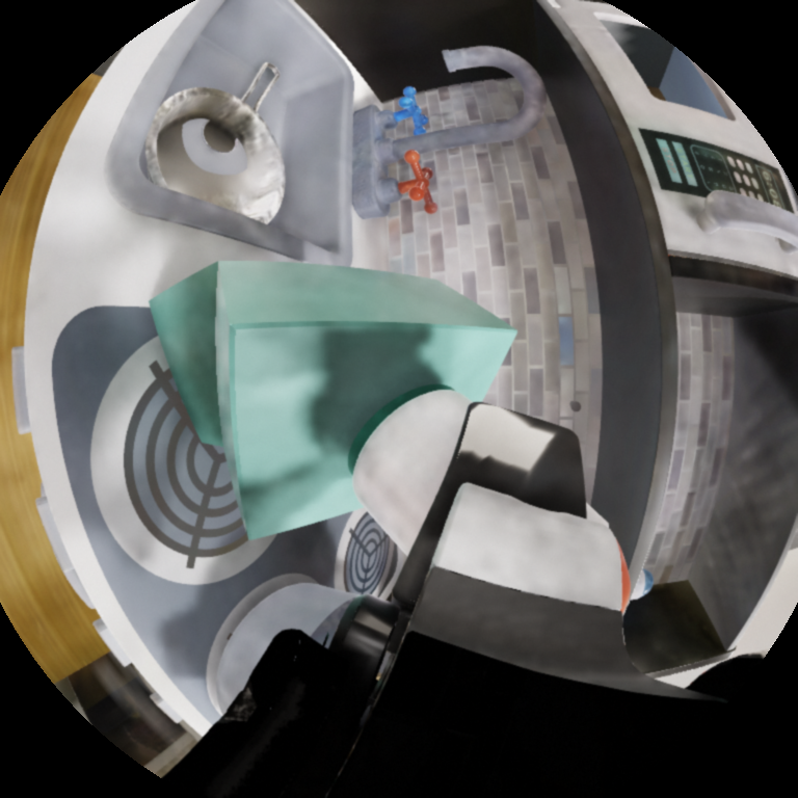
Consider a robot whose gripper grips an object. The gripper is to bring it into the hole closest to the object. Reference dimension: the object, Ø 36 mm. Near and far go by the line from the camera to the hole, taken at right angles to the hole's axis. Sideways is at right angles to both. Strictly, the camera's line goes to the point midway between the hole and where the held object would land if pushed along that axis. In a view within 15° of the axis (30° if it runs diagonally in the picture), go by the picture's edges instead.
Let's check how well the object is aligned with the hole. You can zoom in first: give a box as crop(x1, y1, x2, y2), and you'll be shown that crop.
crop(230, 270, 520, 560)
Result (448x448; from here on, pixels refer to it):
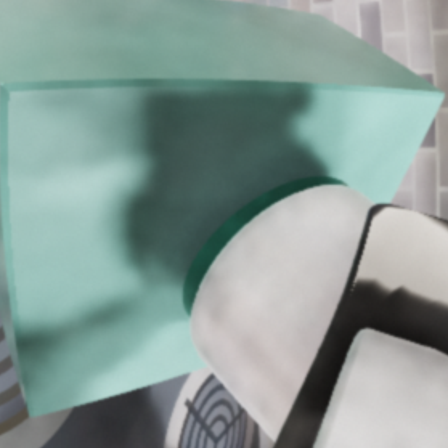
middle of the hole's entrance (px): [276, 260]
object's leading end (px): [283, 277]
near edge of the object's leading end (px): [238, 222]
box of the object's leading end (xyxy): [185, 180, 364, 357]
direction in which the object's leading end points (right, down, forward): [-0.58, -0.52, 0.63]
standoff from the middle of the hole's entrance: 9.5 mm
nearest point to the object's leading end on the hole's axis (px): [304, 296]
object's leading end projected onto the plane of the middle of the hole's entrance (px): [252, 238]
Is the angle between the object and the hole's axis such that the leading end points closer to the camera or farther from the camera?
farther
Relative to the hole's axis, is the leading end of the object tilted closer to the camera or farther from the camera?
farther
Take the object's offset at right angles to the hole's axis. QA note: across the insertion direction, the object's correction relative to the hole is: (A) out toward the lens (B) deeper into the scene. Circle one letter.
B
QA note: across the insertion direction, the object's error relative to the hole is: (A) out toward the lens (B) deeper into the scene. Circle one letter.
A
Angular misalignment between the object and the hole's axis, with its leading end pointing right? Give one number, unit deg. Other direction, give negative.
-6
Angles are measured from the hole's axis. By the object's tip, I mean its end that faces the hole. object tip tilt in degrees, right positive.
-6
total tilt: 7°
